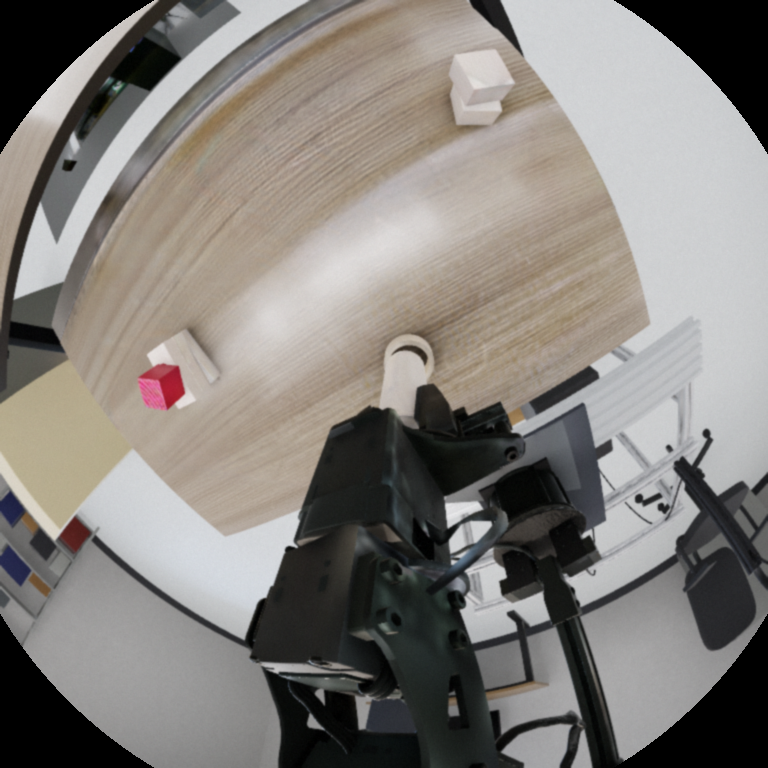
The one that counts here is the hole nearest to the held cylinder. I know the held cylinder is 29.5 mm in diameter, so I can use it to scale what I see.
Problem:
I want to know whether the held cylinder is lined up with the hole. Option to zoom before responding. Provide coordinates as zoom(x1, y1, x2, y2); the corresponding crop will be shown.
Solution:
zoom(340, 300, 480, 440)
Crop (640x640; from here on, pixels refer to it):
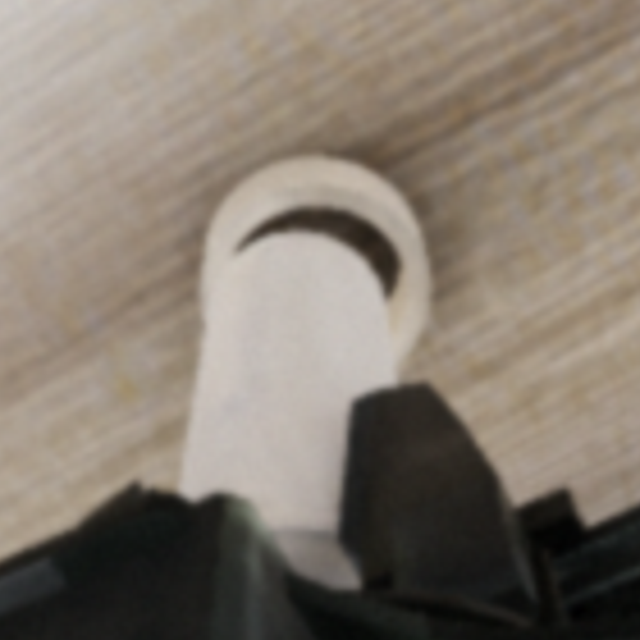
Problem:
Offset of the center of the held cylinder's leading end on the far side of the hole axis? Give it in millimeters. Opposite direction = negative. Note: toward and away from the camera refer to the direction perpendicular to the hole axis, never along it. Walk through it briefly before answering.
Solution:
Leading end at x=297, y=314, hole at x=316, y=293
Gap along the axis ≈ 14.6 mm
Pushed straight in, it lands at x=296, y=281
Its miss has a component of 13.2 px nearer to the camera
Scale that way ≈ 5.25 px/mm
Offset = 13.2 / 5.25 = 2.5 mm
Answer: -2.5
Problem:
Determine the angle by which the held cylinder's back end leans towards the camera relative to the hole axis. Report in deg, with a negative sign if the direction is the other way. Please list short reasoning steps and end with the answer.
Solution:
If it were straight, the held cylinder would be seen about 23° from end-on
It's seen about 23° from end-on
Its back end leans 23 - 23 = 0°
Answer: 0
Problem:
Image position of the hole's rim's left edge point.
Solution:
x=223, y=297
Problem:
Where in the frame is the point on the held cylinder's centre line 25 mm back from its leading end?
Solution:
x=296, y=378
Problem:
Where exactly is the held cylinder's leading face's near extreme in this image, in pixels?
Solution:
x=293, y=230
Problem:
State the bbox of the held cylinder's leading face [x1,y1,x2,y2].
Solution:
[209, 231, 385, 394]
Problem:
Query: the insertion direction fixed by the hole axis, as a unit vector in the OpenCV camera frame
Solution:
[0.05, -0.44, 0.90]
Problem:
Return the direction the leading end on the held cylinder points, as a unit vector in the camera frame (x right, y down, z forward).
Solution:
[0.07, -0.43, 0.90]
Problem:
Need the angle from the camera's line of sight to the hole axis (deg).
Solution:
23°
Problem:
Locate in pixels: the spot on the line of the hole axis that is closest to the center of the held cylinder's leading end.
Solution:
x=318, y=327
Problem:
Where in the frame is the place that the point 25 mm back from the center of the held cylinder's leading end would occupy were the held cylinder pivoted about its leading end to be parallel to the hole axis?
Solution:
x=299, y=380
